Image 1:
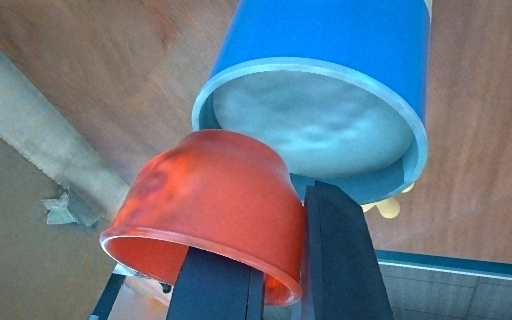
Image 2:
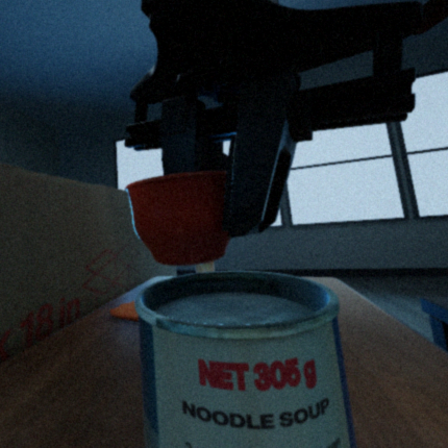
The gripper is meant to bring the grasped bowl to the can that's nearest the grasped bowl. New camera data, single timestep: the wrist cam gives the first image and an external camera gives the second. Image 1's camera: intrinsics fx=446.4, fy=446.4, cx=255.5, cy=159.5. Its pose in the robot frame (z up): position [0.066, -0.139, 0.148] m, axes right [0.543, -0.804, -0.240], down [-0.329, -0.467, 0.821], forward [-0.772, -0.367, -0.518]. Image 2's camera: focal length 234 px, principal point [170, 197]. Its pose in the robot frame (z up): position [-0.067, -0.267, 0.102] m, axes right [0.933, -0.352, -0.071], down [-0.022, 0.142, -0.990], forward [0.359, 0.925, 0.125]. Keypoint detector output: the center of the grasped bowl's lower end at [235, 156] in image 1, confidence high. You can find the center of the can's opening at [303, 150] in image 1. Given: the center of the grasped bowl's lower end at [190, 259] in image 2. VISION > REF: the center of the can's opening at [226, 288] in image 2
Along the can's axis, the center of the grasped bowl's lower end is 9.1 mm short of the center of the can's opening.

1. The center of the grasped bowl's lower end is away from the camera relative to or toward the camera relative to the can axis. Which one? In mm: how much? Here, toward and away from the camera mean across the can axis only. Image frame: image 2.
away, 11.4 mm
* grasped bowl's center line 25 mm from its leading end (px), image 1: [207, 246]
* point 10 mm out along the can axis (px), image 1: [295, 180]
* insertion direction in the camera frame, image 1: [0.24, -0.82, 0.52]
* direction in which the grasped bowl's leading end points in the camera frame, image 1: [0.24, -0.85, 0.47]
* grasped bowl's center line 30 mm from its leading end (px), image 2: [182, 186]
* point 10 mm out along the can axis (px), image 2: [224, 259]
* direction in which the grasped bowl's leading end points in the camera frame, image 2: [0.10, 0.99, -0.08]
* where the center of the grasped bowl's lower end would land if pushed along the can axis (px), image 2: [191, 282]
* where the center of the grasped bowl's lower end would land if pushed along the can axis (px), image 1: [244, 129]
